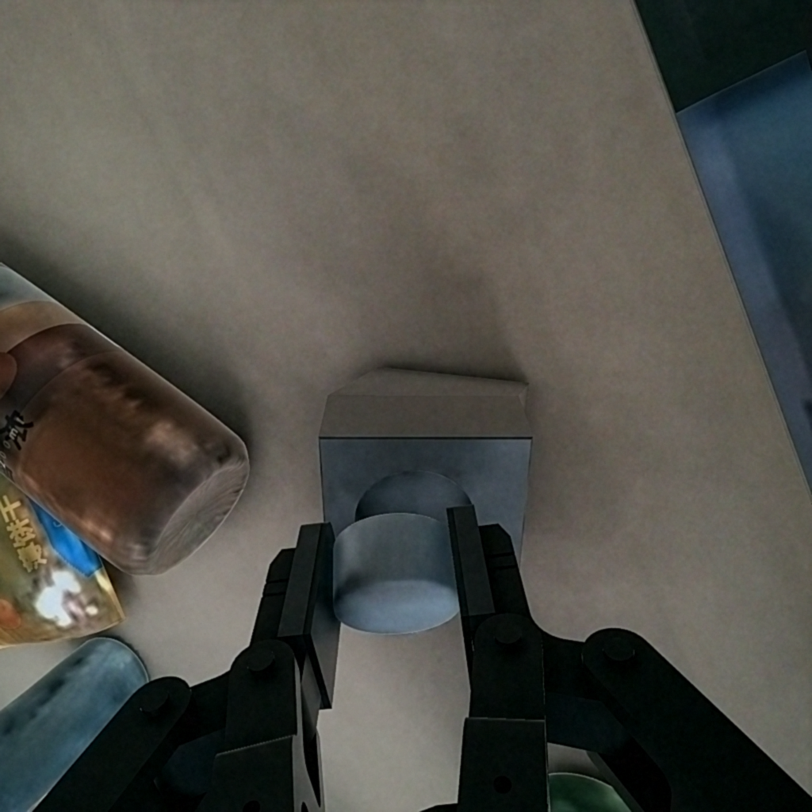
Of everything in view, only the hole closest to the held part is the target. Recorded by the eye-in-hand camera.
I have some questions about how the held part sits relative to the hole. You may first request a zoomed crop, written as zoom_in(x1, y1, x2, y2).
zoom_in(210, 380, 570, 740)
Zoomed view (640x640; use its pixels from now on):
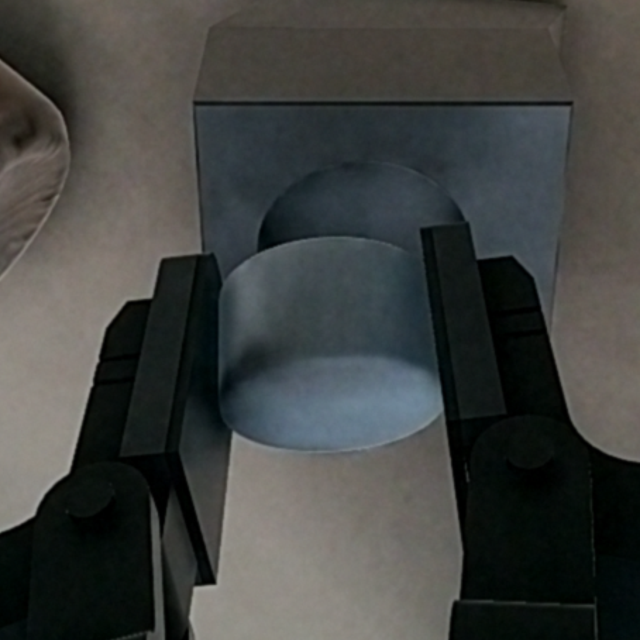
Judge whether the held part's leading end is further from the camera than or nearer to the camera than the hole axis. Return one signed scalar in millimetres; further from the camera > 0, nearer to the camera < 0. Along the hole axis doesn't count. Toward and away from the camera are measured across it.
-9.5
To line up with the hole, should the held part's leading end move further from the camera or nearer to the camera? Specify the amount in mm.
further, 9.5 mm
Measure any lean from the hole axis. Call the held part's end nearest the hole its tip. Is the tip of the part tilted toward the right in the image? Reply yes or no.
no
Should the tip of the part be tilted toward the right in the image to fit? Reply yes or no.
yes
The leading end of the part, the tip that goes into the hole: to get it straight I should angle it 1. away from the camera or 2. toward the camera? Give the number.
1
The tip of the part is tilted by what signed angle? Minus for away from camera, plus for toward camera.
+23°
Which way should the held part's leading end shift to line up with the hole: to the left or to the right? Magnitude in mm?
right, 5.4 mm
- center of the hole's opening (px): [363, 251]
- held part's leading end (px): [327, 290]
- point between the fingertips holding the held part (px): [325, 322]
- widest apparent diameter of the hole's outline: 213 px
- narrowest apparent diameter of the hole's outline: 173 px
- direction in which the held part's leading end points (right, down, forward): [-0.07, -0.76, 0.64]
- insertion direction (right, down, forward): [0.00, -0.45, 0.89]
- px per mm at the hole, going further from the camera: 5.2
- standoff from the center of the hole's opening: 21.8 mm
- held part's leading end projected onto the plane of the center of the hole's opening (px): [329, 200]
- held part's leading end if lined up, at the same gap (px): [366, 344]
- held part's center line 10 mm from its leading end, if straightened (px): [326, 339]
